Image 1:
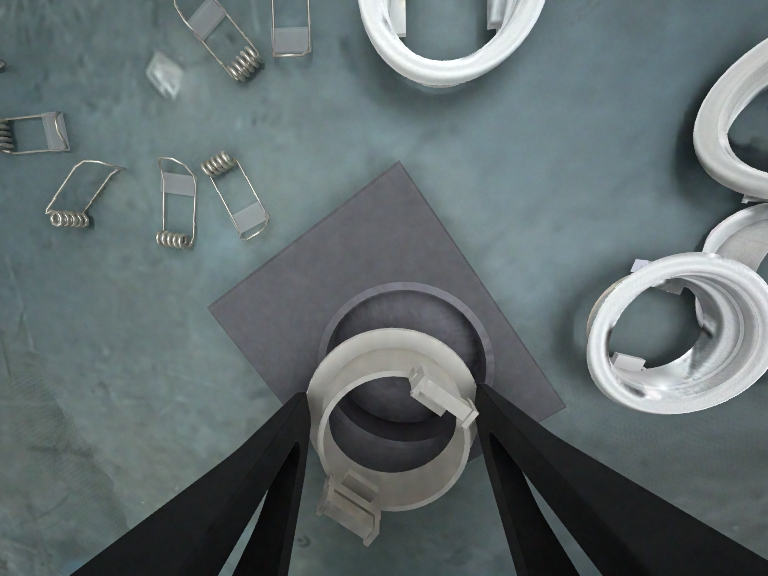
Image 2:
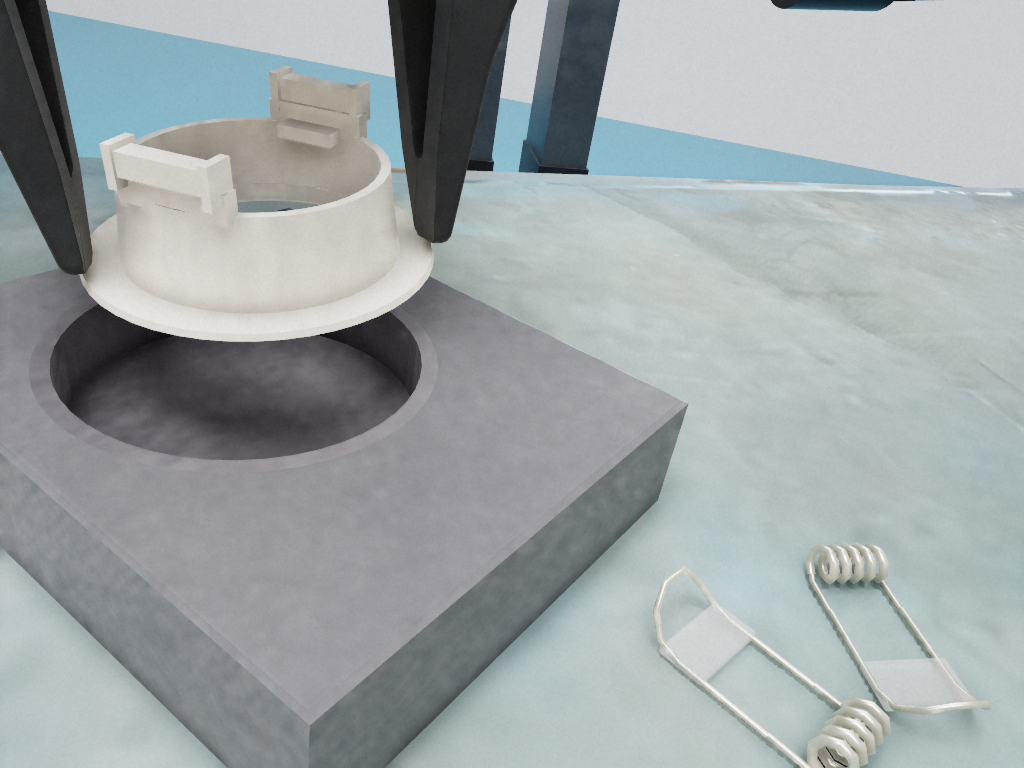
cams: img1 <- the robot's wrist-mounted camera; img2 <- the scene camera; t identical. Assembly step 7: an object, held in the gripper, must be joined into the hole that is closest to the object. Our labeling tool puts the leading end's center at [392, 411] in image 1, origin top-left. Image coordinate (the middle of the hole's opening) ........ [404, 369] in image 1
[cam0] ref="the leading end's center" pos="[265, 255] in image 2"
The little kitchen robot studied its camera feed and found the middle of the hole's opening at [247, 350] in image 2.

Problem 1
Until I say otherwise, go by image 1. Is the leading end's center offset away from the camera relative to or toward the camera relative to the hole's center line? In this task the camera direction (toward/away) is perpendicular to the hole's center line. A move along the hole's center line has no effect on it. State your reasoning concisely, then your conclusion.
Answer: Image 1: leading end at [392, 411], hole at [404, 369]
Image 2: leading end at [265, 255], hole at [247, 350]
Let g be the gap along the axis, d the offset away from image 1's camera, and s the offset to the right in image 1
s ≈ -3.6 mm
In image 1 it looks 14.8 mm out along the axis: 0.41 g + 0.91 d + 0.03 s = 14.8
In image 2 it looks 17.6 mm out along the axis: 0.85 g + 0.52 d = 17.6
Solving: g = 14.7 mm, d = 9.7 mm
=> away
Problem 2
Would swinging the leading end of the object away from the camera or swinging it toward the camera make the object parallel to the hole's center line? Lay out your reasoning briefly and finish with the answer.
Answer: Leading end at [392, 411]
20 mm back along its center line: [394, 447]
If it were straight, that would be at [389, 449]
The difference has a component of 1.7 px toward the camera
At about 3.07 px/mm, that's 1.7 / 3.07 = 0.6 mm
Its back end leans asin(0.6 / 20) = 2° that way, so its leading end points away from the camera
=> toward
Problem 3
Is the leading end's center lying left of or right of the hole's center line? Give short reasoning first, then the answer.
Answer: Leading end at [392, 411], hole at [404, 369]
Gap along the axis ≈ 14.6 mm
Pushed straight in, it lands at [393, 391]
Its miss has a component of 9.1 px left
Scale that way ≈ 2.5 px/mm
Offset = 9.1 / 2.5 = 3.6 mm
=> left
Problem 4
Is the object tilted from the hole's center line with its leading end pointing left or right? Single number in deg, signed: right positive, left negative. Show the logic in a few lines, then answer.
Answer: Leading end at [392, 411]
20 mm back along its center line: [394, 447]
If it were straight, that would be at [389, 449]
The difference has a component of 4.9 px right
At about 3.41 px/mm, that's 4.9 / 3.41 = 1.4 mm
Its back end leans asin(1.4 / 20) = 4° that way, so its leading end points left
=> -4
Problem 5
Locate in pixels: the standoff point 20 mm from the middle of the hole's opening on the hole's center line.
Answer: [403, 394]
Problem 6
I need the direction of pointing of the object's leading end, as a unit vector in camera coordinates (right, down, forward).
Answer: [0.00, -0.14, 0.99]
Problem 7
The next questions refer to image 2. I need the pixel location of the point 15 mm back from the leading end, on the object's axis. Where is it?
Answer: [258, 177]
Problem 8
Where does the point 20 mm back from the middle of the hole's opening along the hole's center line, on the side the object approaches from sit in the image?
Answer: [244, 250]
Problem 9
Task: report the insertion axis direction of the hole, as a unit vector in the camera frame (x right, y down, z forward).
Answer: [-0.15, 0.83, 0.54]
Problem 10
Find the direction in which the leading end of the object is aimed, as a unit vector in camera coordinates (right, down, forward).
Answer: [-0.09, 0.81, 0.58]
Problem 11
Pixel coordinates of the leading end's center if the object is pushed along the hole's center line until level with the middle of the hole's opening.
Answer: [266, 323]
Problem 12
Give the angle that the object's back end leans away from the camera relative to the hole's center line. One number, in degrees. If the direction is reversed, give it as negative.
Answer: -2
